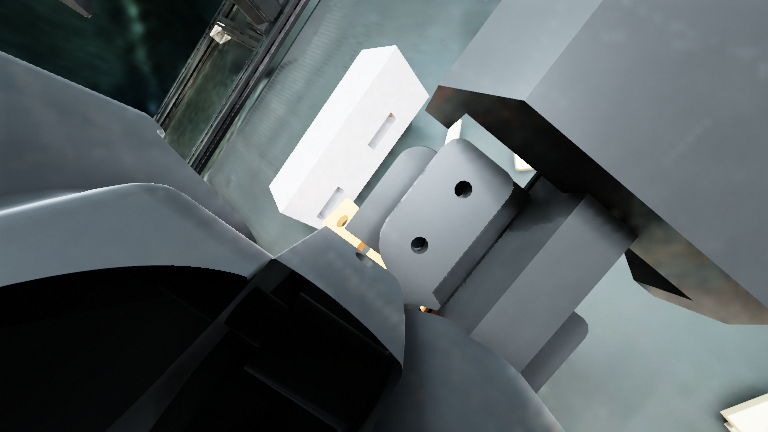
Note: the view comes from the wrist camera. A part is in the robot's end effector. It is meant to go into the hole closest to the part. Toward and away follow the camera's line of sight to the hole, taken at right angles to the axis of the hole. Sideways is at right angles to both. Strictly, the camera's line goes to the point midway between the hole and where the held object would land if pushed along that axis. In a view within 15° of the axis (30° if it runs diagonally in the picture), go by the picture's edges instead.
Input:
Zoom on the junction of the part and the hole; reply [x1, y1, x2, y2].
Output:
[270, 160, 390, 280]
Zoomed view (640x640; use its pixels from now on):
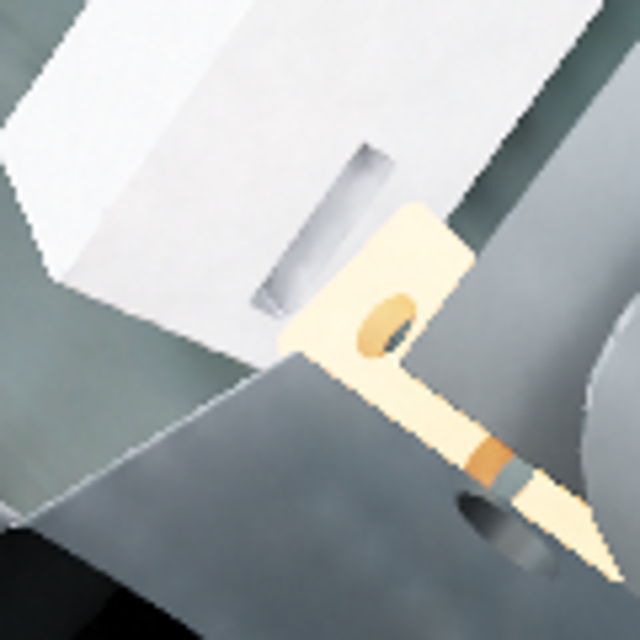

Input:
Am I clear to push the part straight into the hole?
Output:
No. Roll the part 10 degrees counterclockwise, as seen from its tail end. Then guide it straight in.
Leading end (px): (356, 276)
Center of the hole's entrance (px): (323, 233)
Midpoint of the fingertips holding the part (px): (595, 616)
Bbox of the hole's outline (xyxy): [246, 139, 399, 322]
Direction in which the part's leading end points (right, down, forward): [-0.50, -0.46, 0.73]
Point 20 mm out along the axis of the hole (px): (369, 288)
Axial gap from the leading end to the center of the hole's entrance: 15.0 mm
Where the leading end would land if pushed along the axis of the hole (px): (322, 235)
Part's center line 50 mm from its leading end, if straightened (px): (502, 453)
